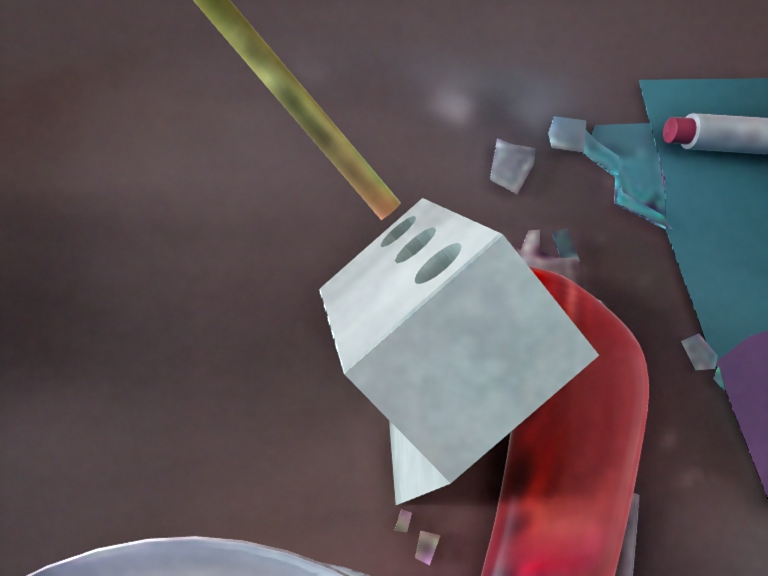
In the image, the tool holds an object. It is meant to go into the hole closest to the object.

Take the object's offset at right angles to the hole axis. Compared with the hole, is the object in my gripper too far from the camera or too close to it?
It's too far from the camera.
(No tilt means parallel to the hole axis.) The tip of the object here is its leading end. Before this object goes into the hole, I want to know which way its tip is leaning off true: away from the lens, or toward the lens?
Toward the lens
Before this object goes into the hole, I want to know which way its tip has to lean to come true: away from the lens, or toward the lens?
Away from the lens
